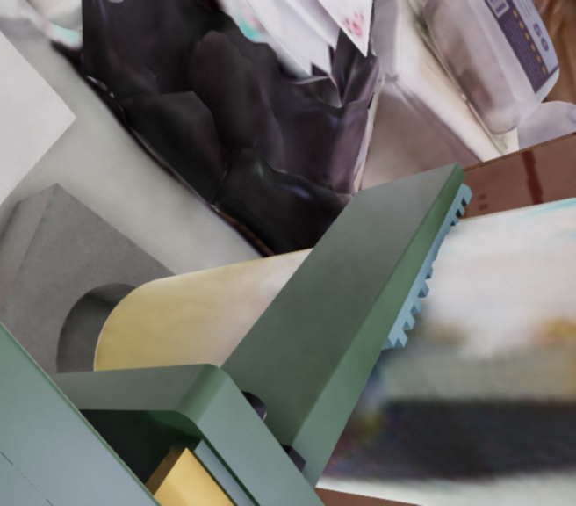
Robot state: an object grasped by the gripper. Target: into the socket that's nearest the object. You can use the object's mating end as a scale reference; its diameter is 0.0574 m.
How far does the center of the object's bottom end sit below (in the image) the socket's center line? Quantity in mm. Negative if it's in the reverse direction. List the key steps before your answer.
Leading end at [167, 366], socket at [126, 364]
Gap along the axis ≈ 24.8 mm
Pushed straight in, it lands at [116, 375]
Its miss has a component of 9.1 px toward the bottom of the picture
Scale that way ≈ 2.87 px/mm
Offset = 9.1 / 2.87 = 3.2 mm
So: 3.2
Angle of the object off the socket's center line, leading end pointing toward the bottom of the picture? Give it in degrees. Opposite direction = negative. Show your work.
Leading end at [167, 366]
50 mm back along its center line: [279, 366]
If it were straight, that would be at [295, 345]
The difference has a component of 17.9 px toward the bottom of the picture
At about 3.73 px/mm, that's 17.9 / 3.73 = 4.8 mm
Its back end leans asin(4.8 / 50) = 6° that way, so its leading end points toward the top of the picture
So: -6
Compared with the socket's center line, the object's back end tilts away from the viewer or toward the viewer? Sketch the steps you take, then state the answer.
If it were straight, the object would be seen about 46° from end-on
It's seen about 37° from end-on
Its back end leans 46 - 37 = 9° toward the viewer, so its leading end points away from the viewer
So: Toward
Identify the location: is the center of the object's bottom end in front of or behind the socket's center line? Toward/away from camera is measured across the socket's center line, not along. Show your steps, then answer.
Leading end at [167, 366], socket at [126, 364]
Gap along the axis ≈ 24.8 mm
Pushed straight in, it lands at [116, 375]
Its miss has a component of 11.9 px toward the viewer
Scale that way ≈ 2.17 px/mm
Offset = 11.9 / 2.17 = 5.5 mm
So: In front
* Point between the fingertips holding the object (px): [468, 303]
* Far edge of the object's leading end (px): [229, 356]
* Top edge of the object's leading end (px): [159, 282]
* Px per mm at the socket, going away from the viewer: 2.1
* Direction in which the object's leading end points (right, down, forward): [-0.69, 0.13, 0.72]
